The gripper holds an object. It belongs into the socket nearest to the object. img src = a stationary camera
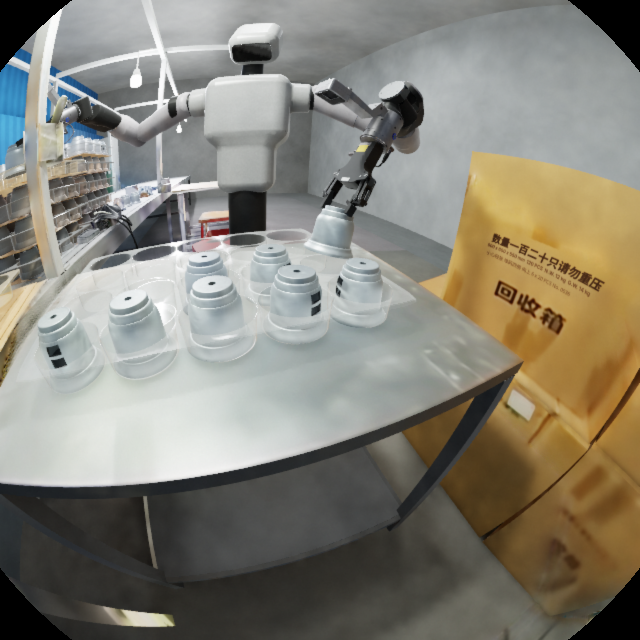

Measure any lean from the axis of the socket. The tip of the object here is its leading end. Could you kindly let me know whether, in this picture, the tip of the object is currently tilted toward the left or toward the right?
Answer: The tip is tilted toward the left.
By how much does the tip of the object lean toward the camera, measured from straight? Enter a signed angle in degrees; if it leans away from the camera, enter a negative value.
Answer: 9°
